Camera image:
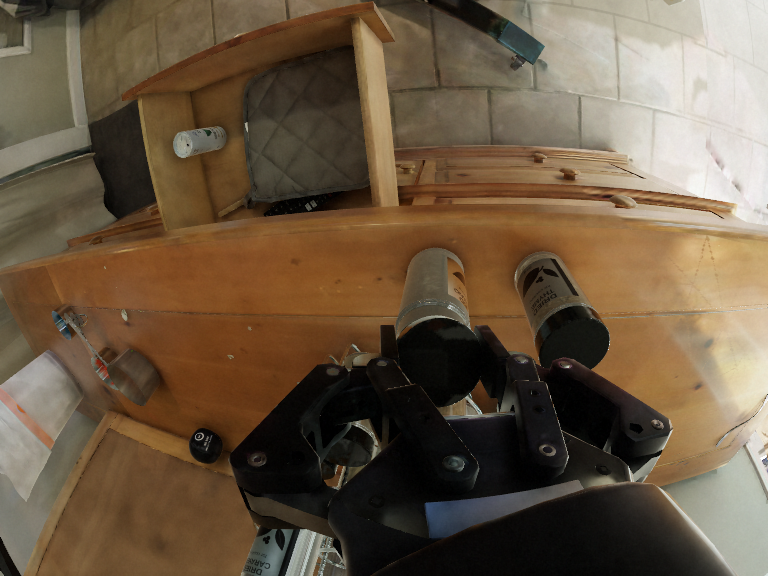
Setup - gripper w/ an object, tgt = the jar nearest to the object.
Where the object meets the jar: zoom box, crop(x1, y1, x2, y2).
crop(370, 290, 510, 430)
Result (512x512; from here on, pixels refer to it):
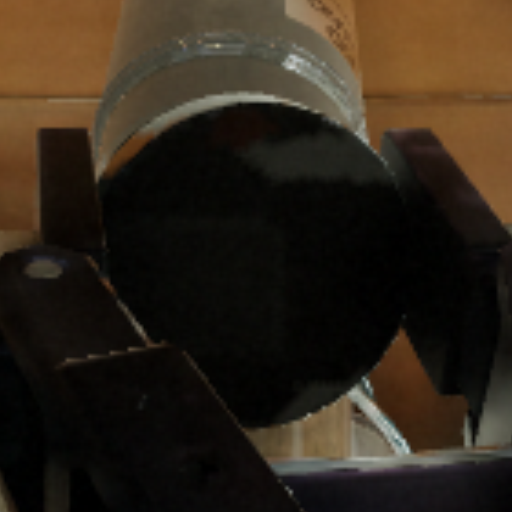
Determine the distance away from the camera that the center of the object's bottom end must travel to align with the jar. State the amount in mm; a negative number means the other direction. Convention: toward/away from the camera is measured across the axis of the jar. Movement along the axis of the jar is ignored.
+2.6
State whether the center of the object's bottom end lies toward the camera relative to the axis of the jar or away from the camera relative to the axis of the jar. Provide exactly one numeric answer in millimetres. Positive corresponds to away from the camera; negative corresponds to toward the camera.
-2.6
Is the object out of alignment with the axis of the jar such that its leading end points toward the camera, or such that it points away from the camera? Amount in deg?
away, 30 degrees
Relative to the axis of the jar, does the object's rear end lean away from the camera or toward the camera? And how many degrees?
toward, 30 degrees
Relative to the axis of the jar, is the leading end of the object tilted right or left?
left
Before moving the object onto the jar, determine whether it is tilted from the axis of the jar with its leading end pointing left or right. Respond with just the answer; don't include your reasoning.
left
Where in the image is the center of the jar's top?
(225, 207)
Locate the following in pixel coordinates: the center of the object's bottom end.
(238, 251)
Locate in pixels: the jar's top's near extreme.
(231, 96)
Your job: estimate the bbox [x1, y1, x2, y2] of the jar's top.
[90, 96, 360, 304]
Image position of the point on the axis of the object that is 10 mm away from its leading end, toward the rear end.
(251, 267)
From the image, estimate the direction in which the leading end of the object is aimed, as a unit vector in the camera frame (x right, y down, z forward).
[-0.03, 0.00, 1.00]
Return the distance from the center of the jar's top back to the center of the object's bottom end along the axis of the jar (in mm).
12.4 mm
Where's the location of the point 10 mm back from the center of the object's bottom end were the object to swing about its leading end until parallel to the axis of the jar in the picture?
(235, 302)
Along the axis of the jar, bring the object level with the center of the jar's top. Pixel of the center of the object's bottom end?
(241, 195)
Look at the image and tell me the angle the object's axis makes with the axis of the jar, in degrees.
32 degrees
